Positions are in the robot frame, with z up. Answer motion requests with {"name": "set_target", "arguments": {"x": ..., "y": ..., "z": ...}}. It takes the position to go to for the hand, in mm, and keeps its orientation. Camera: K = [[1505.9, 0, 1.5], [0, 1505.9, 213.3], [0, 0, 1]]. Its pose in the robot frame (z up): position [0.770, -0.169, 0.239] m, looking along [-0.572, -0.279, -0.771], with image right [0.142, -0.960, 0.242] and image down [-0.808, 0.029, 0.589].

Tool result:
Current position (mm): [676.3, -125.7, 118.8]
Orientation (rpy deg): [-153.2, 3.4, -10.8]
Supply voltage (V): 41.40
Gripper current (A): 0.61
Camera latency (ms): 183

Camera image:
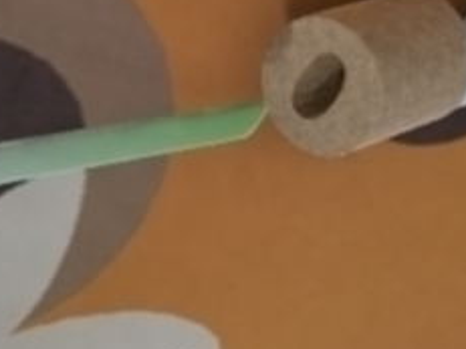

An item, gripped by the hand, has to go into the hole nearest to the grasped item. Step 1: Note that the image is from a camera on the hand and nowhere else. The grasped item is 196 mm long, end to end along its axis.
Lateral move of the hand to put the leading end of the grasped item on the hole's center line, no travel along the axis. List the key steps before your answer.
Now at [676.3, -125.7, 118.8]
Move by [2.9, -0.2, 0.0]
x: 676.3 + 2.9 = 679.2
y: -125.7 - 0.2 = -125.9
z: 118.8 + 0.0 = 118.8
Answer: {"name": "set_target", "arguments": {"x": 679.2, "y": -125.9, "z": 118.8}}
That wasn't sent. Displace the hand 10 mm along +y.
{"name": "set_target", "arguments": {"x": 676.3, "y": -115.7, "z": 118.8}}
